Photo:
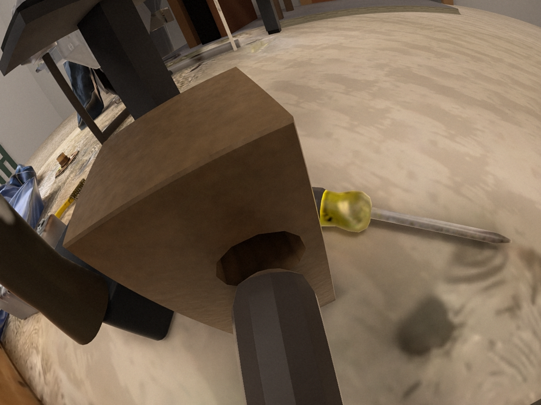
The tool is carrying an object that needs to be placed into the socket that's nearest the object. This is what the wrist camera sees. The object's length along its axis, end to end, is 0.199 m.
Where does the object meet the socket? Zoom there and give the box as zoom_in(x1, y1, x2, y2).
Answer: zoom_in(130, 115, 420, 405)
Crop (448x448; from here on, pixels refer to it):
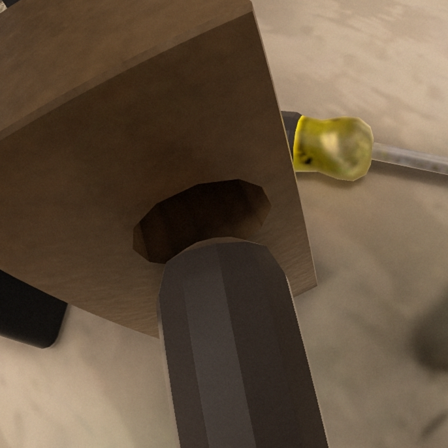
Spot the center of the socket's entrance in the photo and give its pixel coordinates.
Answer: (203, 228)
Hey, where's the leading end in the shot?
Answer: (213, 249)
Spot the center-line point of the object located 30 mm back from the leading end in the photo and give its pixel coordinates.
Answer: (247, 410)
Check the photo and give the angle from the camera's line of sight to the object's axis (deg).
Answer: 68°
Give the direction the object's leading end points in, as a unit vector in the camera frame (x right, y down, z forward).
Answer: [-0.18, -0.75, 0.64]
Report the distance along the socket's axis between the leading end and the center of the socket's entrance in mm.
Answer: 1.2 mm
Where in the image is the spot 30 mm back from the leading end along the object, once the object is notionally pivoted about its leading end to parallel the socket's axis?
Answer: (275, 402)
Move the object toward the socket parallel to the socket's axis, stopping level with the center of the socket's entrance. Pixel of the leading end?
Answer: (211, 244)
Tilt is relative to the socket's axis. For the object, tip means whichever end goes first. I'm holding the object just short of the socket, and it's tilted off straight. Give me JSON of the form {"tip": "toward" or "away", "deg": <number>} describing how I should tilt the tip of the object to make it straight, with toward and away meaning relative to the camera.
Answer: {"tip": "away", "deg": 4}
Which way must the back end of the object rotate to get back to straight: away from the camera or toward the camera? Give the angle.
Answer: Toward the camera, 4°
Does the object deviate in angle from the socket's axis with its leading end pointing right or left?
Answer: right
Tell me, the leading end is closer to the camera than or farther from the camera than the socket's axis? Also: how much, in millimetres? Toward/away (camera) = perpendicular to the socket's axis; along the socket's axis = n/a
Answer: farther, 6.8 mm
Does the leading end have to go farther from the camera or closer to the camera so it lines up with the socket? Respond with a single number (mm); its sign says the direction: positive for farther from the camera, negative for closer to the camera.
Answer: -6.8
